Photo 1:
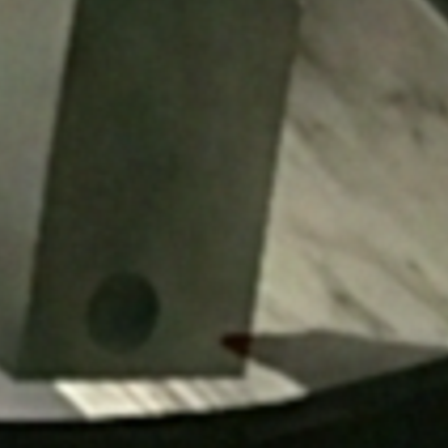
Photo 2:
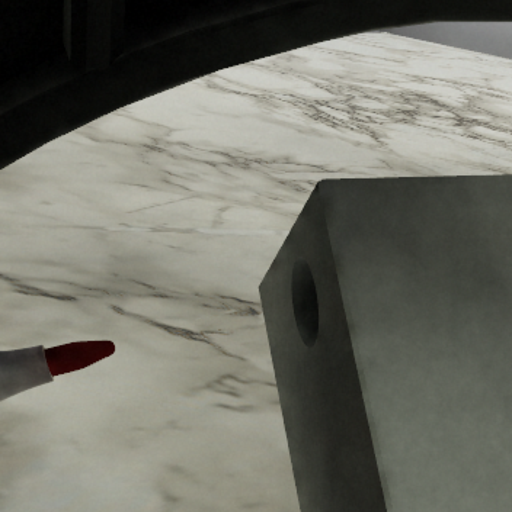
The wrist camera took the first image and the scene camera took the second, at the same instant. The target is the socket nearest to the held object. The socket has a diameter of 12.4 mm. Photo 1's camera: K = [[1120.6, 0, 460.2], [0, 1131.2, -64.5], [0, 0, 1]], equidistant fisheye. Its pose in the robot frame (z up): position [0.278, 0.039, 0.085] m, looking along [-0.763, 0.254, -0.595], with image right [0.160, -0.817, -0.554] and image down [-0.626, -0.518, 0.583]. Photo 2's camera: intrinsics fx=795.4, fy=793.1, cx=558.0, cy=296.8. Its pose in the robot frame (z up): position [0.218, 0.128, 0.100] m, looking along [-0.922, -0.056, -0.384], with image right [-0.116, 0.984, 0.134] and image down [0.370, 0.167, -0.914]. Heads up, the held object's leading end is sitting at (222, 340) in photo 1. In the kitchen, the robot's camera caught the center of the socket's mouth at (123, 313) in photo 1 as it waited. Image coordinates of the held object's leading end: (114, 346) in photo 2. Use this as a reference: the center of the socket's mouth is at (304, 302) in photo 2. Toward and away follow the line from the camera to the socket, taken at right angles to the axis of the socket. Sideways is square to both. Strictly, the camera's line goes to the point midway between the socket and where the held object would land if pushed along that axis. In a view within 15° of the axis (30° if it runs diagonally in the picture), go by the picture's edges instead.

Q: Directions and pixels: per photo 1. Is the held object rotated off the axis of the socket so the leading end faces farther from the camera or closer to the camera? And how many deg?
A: 4 degrees closer
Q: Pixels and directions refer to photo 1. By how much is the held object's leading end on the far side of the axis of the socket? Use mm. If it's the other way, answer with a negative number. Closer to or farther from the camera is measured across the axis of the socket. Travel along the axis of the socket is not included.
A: 0
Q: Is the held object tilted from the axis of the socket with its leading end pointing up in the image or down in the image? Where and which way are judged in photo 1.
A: down
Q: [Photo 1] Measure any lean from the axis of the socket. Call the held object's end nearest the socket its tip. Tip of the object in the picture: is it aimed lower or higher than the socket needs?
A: lower
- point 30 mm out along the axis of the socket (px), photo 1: (246, 376)
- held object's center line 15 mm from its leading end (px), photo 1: (309, 359)
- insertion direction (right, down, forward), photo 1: [-0.73, 0.00, 0.68]
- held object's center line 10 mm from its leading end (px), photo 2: (18, 370)
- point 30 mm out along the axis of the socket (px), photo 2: (41, 330)
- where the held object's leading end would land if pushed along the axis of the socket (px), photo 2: (306, 322)
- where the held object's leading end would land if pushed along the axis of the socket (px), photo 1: (131, 296)
